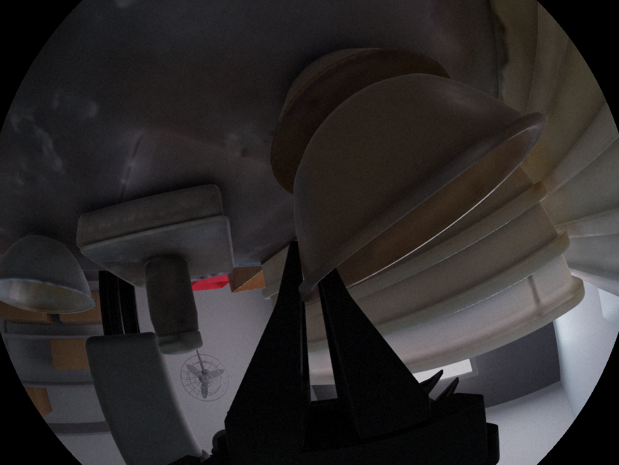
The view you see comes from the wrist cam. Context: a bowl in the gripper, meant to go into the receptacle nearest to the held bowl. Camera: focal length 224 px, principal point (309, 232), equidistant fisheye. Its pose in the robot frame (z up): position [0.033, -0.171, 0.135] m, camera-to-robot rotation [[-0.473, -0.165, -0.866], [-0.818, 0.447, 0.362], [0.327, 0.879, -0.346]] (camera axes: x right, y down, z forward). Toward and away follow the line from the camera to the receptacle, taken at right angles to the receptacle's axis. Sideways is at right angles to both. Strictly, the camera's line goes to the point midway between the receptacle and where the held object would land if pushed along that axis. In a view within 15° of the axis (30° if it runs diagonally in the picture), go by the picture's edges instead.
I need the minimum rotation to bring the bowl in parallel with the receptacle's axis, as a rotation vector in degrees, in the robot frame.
[-6, 2, 0]
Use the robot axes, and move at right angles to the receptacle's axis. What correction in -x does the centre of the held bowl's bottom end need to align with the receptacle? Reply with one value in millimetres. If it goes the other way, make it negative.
10.3
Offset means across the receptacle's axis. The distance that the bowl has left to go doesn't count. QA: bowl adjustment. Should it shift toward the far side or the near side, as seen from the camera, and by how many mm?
Far side, 10.4 mm
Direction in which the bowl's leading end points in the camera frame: [-0.44, -0.83, 0.35]
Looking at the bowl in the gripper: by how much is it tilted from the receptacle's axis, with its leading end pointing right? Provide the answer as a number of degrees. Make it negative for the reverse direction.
-6
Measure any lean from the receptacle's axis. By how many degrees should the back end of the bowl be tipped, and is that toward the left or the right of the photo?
6°, toward the left.
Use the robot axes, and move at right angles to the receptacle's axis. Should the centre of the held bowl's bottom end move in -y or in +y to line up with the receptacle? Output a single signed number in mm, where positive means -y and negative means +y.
1.6
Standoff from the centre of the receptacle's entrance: 13.2 mm
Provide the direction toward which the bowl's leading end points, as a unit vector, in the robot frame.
[0.04, 0.11, -0.99]
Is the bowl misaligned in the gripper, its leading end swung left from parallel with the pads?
Yes
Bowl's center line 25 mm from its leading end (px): (401, 180)
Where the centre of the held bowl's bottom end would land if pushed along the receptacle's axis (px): (366, 134)
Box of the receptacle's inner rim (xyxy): [272, 50, 450, 197]
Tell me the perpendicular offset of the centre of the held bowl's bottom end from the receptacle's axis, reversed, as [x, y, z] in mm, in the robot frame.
[-10.3, -1.6, 0.0]
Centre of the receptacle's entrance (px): (372, 141)
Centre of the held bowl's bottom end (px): (376, 149)
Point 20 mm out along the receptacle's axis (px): (387, 163)
